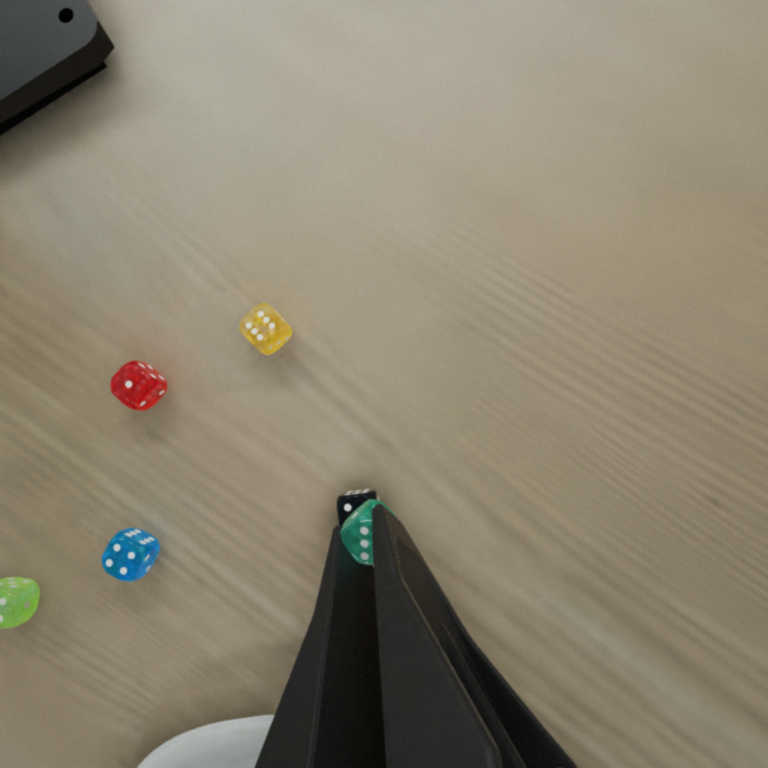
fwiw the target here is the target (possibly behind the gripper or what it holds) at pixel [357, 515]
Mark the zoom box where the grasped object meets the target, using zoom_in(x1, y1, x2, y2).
zoom_in(320, 450, 450, 580)
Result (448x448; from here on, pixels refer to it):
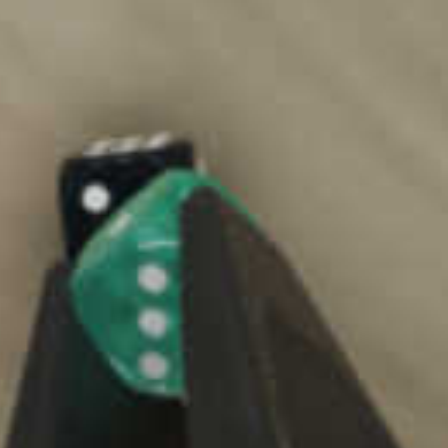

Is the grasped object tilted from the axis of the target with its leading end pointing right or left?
Right

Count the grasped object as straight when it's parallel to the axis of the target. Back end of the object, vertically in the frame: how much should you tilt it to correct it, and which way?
18°, up

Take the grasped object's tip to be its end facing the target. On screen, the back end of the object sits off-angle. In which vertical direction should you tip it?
Up

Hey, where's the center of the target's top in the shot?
(128, 224)

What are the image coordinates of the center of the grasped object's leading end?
(191, 242)

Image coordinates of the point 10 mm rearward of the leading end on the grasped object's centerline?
(165, 298)

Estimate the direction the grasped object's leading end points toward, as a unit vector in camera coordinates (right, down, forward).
[0.22, -0.24, 0.95]

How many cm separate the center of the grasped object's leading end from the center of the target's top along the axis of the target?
Hard to tell from nearly end-on: roughly 0.00 to 1.40 cm. A side view would settle it.

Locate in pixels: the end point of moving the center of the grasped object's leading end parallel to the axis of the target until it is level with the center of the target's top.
(201, 221)
